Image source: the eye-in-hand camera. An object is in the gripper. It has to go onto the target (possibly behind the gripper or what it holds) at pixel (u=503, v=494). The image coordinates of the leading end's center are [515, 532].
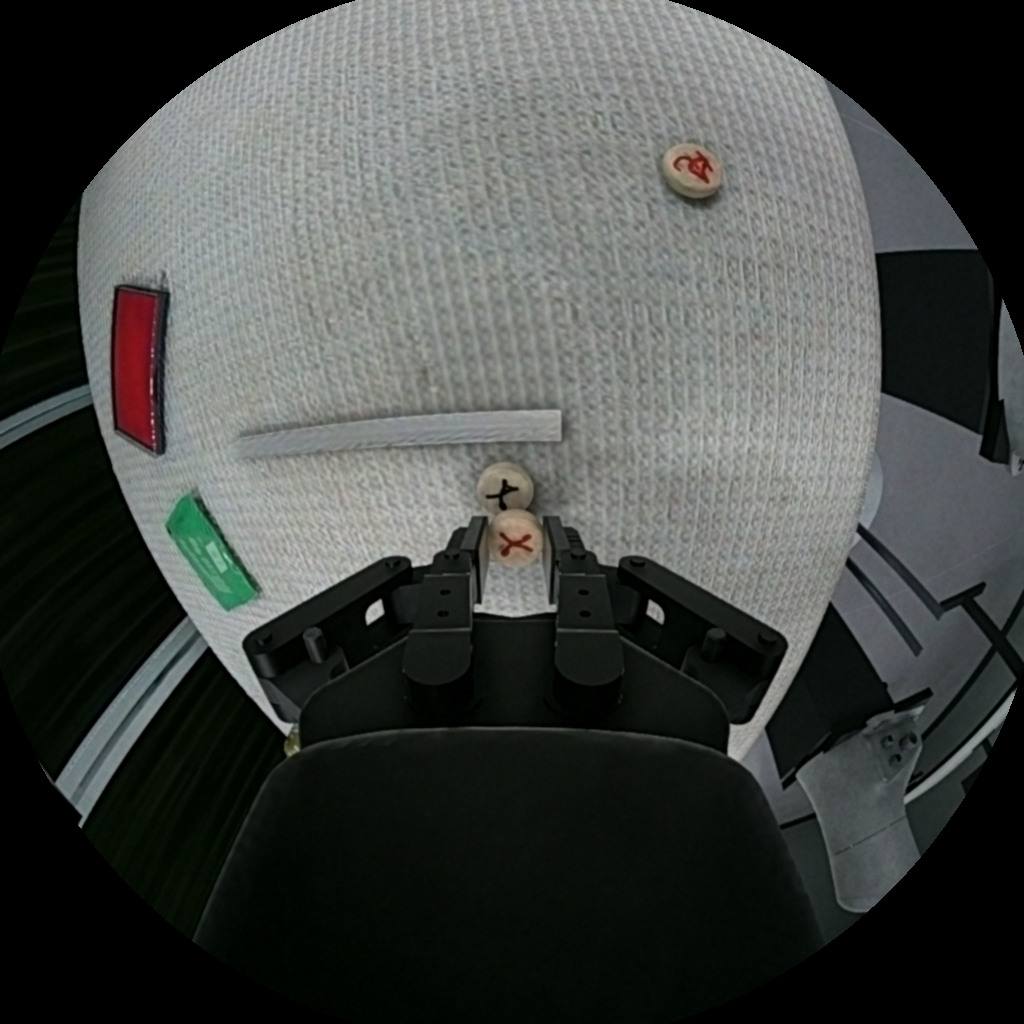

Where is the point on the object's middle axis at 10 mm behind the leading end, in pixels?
[515, 542]

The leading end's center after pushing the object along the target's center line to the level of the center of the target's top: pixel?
[516, 527]

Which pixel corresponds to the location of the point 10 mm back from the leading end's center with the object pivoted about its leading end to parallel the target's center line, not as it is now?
[512, 544]

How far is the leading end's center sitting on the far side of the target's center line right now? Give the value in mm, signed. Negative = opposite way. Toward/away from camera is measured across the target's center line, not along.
+14

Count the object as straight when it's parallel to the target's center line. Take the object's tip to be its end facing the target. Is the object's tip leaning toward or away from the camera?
It's leaning away from the camera.

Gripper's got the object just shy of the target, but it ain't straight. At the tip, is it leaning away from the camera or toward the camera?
Away

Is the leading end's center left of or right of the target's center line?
right

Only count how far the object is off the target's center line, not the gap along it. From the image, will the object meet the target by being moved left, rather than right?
Yes

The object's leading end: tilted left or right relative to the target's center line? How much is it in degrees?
5° left

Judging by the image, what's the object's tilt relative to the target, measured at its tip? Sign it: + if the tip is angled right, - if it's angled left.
-5°
